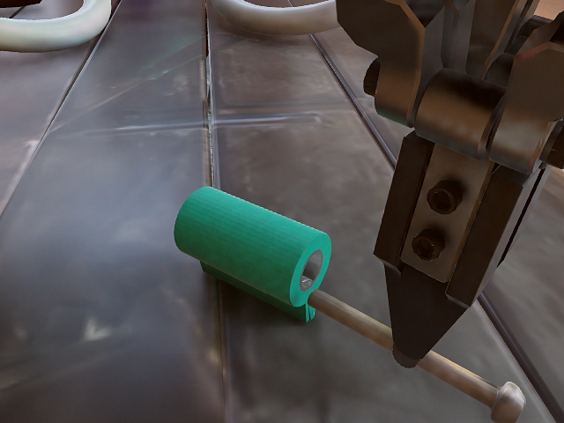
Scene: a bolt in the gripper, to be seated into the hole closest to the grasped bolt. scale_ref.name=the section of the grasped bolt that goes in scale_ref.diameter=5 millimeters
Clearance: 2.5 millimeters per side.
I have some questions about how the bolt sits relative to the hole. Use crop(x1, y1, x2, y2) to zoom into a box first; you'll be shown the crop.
crop(260, 190, 470, 400)
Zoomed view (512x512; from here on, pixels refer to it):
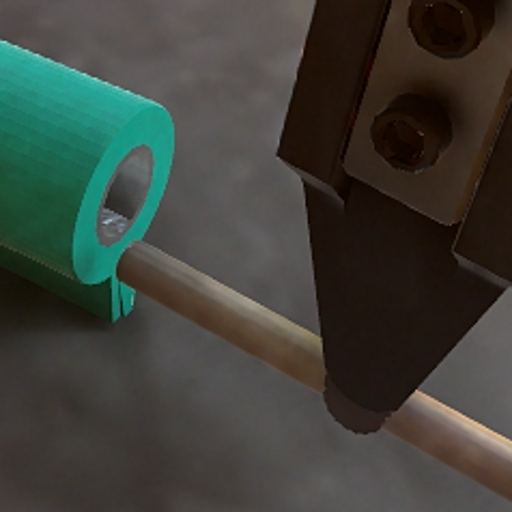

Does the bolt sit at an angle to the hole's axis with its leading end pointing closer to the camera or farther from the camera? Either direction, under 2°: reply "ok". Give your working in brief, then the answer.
Leading end at [126, 258]
30 mm back along its center line: [384, 401]
If it were straight, that would be at [391, 383]
The difference has a component of 1.1 px farther from the camera
At about 1.73 px/mm, that's 1.1 / 1.73 = 0.6 mm
Its rear end leans asin(0.6 / 30) = 1° that way, so its leading end points closer to the camera
Answer: ok

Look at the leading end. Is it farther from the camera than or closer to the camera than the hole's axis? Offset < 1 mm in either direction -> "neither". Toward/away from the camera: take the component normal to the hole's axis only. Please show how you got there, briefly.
Leading end at [126, 258], hole at [125, 195]
Gap along the axis ≈ 3.8 mm
Pushed straight in, it lands at [96, 244]
Its miss has a component of 6.3 px closer to the camera
Scale that way ≈ 3.5 px/mm
Offset = 6.3 / 3.5 = 1.8 mm
Answer: closer

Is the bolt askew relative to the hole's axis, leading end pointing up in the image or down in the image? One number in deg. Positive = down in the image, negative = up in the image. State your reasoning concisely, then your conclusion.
Leading end at [126, 258]
30 mm back along its center line: [384, 401]
If it were straight, that would be at [391, 383]
The difference has a component of 19.0 px down in the image
At about 10.47 px/mm, that's 19.0 / 10.47 = 1.8 mm
Its rear end leans asin(1.8 / 30) = 3° that way, so its leading end points up in the image
Answer: -3

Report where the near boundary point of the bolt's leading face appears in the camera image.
[119, 255]

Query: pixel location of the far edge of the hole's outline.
[140, 203]

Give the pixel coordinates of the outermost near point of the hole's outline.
[110, 187]

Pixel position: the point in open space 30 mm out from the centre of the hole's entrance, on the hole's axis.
[382, 310]

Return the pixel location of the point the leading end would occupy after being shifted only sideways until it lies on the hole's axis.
[155, 208]
